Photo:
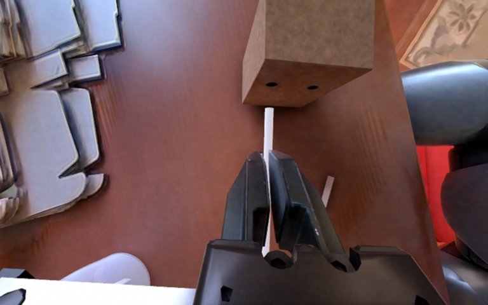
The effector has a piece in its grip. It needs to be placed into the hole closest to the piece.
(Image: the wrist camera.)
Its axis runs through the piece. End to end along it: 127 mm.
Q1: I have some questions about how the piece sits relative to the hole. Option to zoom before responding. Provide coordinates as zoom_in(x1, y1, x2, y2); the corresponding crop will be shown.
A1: zoom_in(220, 80, 320, 180)
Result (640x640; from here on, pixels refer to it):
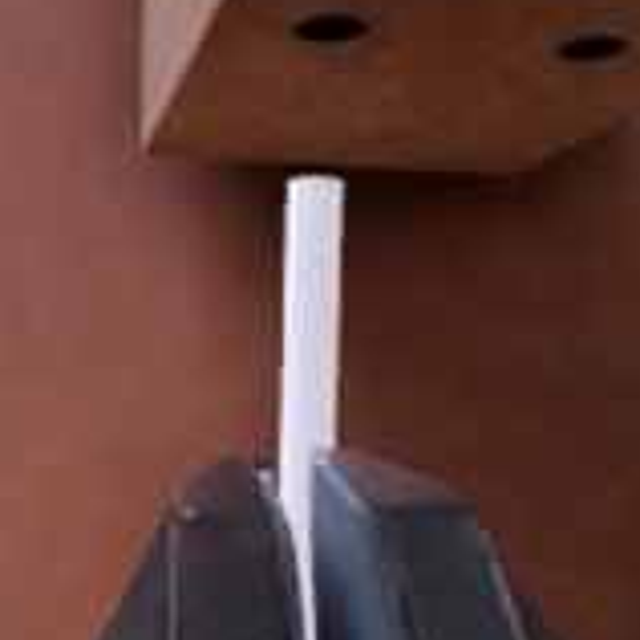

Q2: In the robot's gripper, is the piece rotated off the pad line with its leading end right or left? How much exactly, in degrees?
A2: 0°

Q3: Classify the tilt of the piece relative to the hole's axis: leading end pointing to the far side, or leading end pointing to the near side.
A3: Near side

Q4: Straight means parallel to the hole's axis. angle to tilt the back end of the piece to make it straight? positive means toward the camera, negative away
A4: +4°

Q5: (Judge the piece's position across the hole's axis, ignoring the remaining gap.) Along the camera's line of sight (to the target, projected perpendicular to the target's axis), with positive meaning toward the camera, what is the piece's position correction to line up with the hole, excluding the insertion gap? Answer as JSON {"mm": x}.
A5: {"mm": 4.7}

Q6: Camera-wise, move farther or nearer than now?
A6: Nearer
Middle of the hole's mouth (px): x=330, y=29
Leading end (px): x=315, y=181
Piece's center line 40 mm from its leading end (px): x=304, y=596
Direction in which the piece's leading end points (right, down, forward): [0.01, -1.00, -0.09]
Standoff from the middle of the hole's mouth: 12.5 mm
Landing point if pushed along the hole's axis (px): x=317, y=49
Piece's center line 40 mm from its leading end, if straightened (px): x=307, y=601
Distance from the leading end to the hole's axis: 4.9 mm
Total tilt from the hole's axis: 4°
